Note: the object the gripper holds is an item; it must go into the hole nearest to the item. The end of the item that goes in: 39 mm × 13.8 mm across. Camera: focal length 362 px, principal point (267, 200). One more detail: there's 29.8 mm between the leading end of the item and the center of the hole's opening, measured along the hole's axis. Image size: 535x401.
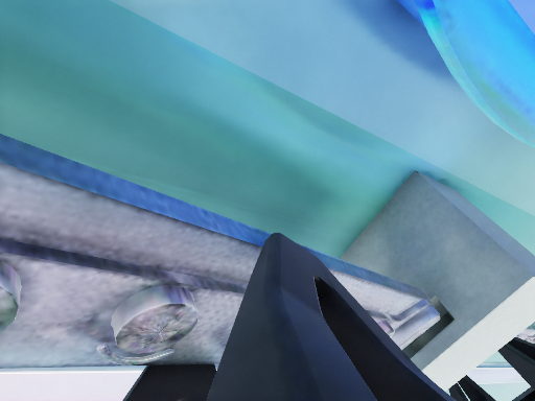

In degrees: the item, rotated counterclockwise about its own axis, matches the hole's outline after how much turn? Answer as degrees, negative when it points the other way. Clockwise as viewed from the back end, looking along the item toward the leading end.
-1
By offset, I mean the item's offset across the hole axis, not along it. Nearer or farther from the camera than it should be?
nearer
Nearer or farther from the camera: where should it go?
farther
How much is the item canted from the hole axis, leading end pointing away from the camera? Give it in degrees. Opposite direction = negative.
+14
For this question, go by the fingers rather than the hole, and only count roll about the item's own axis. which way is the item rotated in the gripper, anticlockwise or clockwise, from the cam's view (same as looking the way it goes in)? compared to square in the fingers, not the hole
anticlockwise
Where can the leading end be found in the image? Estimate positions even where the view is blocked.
(400, 330)
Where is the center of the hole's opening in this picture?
(417, 331)
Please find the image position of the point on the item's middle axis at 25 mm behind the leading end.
(375, 327)
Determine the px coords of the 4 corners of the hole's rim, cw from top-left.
(385, 342), (435, 295), (454, 319), (400, 367)
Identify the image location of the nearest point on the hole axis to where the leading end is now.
(380, 328)
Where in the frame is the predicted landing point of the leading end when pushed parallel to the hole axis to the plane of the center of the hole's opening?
(437, 333)
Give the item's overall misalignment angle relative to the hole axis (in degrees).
14
